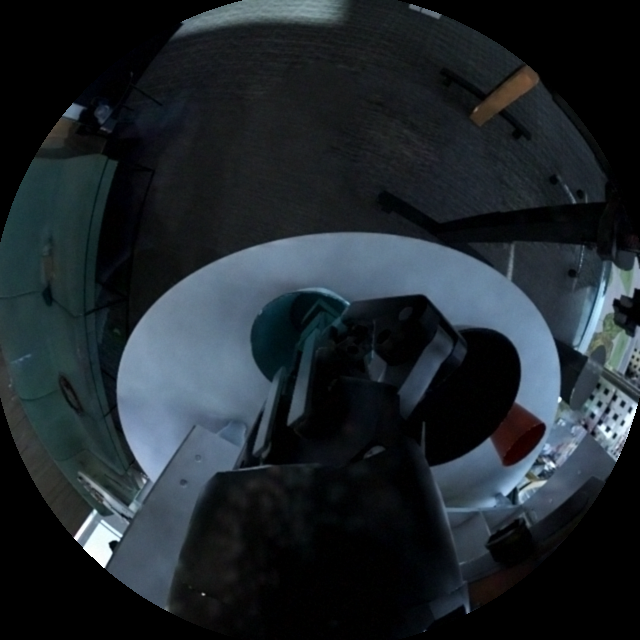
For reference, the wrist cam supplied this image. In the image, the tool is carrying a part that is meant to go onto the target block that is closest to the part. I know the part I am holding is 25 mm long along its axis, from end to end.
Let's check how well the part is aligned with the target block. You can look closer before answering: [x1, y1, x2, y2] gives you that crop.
[280, 270, 380, 370]
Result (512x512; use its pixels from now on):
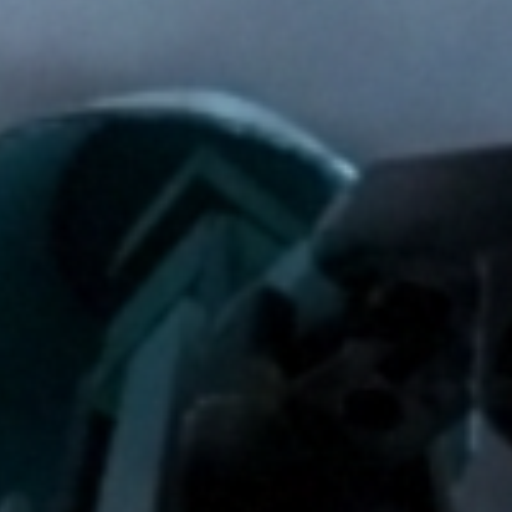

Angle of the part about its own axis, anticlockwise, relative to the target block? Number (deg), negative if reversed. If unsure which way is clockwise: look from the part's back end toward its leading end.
0

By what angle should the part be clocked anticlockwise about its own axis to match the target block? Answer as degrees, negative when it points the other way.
0

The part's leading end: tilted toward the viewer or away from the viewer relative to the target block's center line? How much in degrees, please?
Toward, 5 degrees

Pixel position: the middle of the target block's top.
(208, 274)

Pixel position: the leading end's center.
(223, 314)

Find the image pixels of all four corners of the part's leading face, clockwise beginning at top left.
(211, 205), (339, 305), (234, 414), (109, 322)

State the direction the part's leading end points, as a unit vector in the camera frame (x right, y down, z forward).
[0.06, -0.37, 0.93]

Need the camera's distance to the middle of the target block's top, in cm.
19.6 cm

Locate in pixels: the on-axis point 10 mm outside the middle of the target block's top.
(205, 293)

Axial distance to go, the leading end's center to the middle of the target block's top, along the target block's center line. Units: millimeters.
Can't tell exactly at this size: probably 8 to 29 mm. A closer look would settle it.

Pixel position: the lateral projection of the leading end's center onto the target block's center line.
(202, 309)

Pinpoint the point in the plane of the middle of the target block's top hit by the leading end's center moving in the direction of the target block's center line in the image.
(227, 280)
